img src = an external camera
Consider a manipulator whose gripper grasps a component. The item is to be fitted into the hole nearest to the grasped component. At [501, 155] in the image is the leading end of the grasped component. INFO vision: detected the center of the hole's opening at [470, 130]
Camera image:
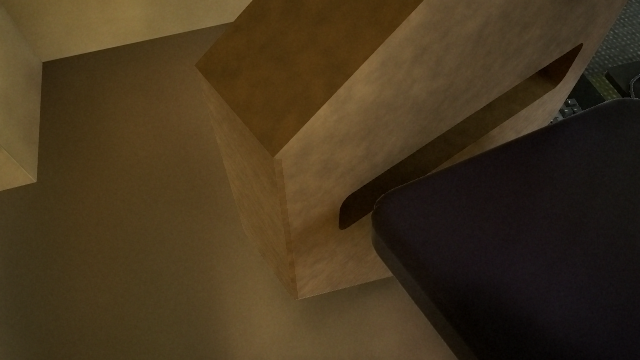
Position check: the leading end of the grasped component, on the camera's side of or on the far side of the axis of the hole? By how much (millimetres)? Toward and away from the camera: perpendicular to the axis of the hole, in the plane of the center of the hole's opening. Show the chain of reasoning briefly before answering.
Leading end at [501, 155], hole at [470, 130]
Gap along the axis ≈ 11.3 mm
Pushed straight in, it lands at [468, 128]
Its miss has a component of 3.1 px towards the camera
Scale that way ≈ 1.19 px/mm
Offset = 3.1 / 1.19 = 2.6 mm
Final answer: 2.6 mm to the camera's side
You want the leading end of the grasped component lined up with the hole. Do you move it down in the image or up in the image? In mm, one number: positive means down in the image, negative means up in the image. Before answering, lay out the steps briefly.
Leading end at [501, 155], hole at [470, 130]
Gap along the axis ≈ 11.3 mm
Pushed straight in, it lands at [468, 128]
Its miss has a component of 0.9 px up in the image
Scale that way ≈ 3.92 px/mm
Offset = 0.9 / 3.92 = 0.2 mm
Final answer: 0.2
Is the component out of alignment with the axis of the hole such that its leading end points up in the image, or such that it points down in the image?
Down
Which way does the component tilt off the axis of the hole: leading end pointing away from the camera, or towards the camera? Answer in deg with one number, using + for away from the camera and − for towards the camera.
18
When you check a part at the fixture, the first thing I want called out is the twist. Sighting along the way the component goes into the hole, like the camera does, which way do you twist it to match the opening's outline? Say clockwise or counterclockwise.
counterclockwise
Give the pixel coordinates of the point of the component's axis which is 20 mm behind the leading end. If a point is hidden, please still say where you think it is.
[565, 203]
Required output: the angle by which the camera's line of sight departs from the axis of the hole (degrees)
72
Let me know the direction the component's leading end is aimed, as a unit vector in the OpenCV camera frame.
[-0.43, -0.57, 0.70]
